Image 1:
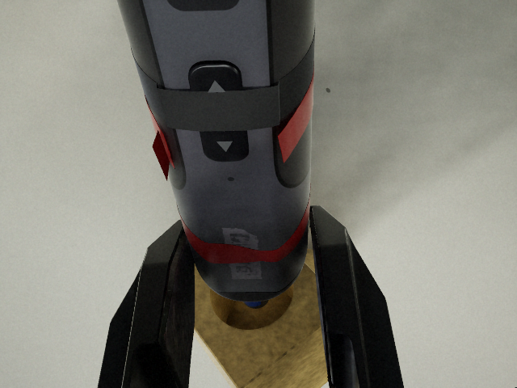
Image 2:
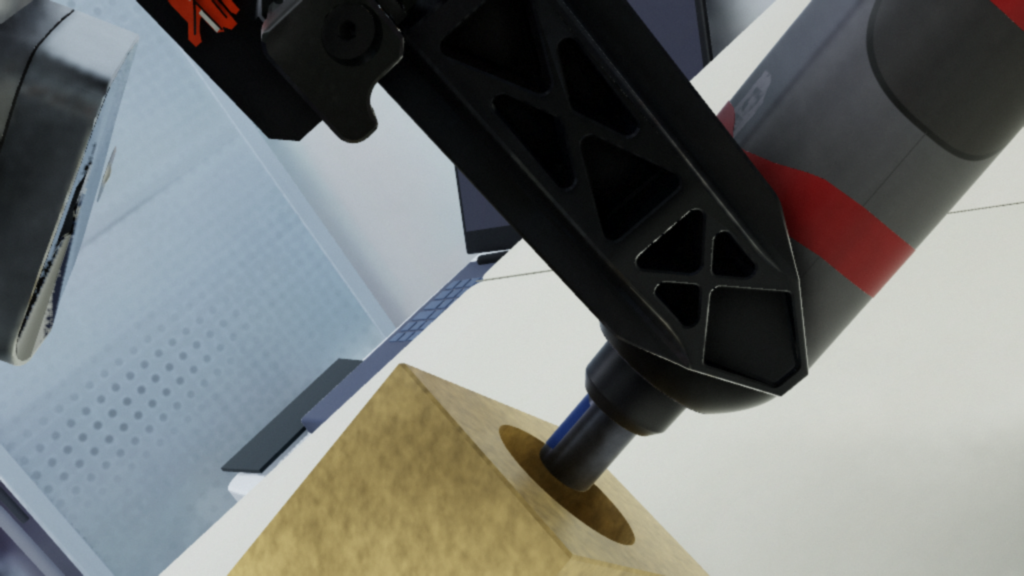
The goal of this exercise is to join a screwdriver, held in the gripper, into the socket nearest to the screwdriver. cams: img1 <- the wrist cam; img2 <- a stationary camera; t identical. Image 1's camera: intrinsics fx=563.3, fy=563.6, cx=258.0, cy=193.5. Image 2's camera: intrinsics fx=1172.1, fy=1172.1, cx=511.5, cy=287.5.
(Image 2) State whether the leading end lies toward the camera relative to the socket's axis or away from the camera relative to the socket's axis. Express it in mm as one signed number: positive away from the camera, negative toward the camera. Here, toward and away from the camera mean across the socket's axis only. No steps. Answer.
-3.1
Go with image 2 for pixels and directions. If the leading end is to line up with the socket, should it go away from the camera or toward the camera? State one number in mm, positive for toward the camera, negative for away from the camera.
-3.1
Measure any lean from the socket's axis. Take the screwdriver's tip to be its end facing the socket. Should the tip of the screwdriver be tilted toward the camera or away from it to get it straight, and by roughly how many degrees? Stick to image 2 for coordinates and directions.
Toward the camera, 8°
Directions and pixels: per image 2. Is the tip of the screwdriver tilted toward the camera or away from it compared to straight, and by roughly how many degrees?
Away from the camera, 8°
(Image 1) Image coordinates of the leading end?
[255, 295]
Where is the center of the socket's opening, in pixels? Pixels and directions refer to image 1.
[251, 290]
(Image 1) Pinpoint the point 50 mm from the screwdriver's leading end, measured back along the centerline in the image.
[246, 218]
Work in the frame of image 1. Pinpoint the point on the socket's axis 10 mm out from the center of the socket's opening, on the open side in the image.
[246, 276]
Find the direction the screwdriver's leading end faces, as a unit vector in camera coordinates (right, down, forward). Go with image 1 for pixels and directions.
[0.05, 0.58, 0.82]
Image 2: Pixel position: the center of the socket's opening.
[567, 483]
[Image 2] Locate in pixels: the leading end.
[562, 471]
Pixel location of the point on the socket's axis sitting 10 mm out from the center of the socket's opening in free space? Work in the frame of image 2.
[604, 439]
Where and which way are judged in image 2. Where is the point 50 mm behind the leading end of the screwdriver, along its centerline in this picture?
[758, 246]
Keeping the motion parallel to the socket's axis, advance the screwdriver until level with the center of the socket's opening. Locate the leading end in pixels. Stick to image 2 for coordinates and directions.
[556, 479]
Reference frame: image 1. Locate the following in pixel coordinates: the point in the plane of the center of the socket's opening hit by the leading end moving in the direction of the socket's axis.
[256, 297]
